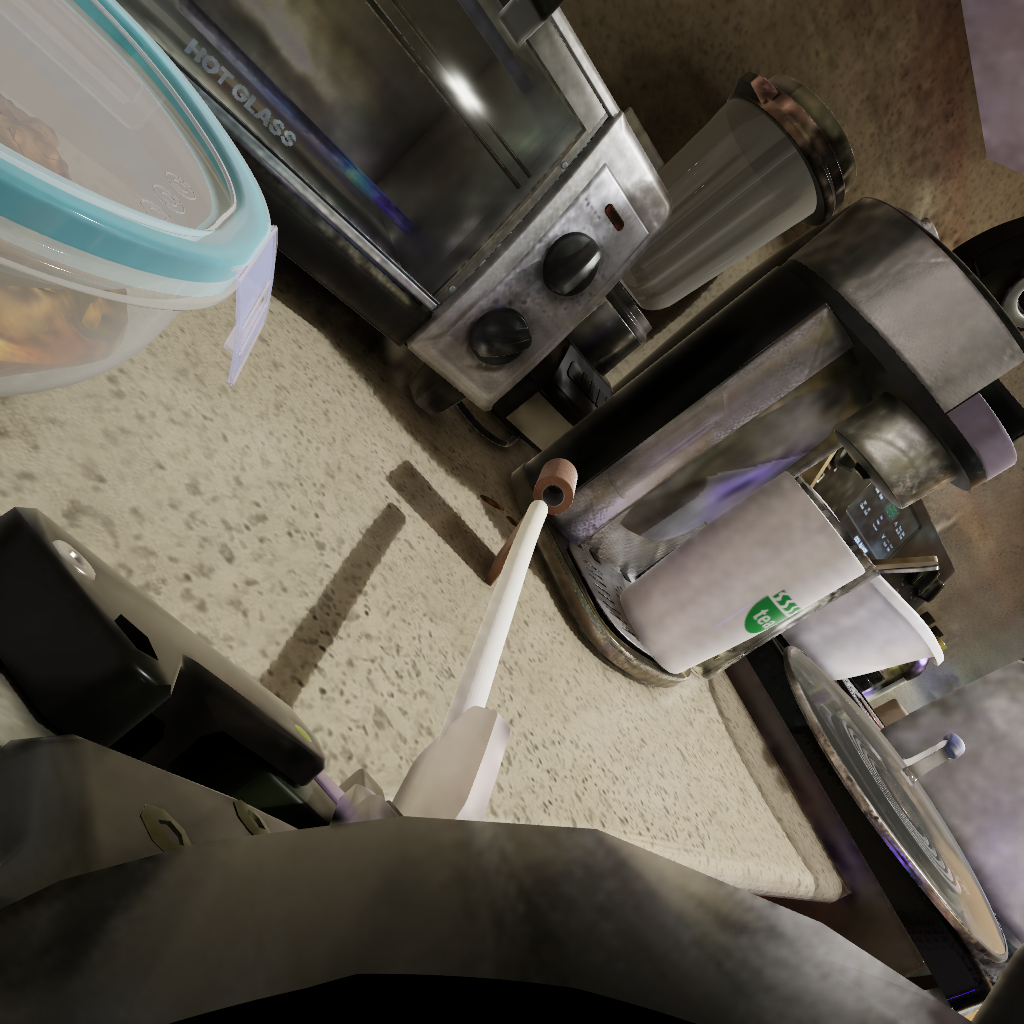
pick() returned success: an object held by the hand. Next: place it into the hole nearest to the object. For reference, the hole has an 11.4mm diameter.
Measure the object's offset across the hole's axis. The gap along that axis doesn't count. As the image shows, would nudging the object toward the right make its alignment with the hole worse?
No

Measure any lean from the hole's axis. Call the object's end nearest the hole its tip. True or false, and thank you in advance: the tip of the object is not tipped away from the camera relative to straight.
True

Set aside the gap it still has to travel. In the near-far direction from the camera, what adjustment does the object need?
Move it nearer the camera.

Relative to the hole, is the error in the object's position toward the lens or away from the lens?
Away from the lens

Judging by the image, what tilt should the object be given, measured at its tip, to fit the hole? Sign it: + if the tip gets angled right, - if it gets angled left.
-3°
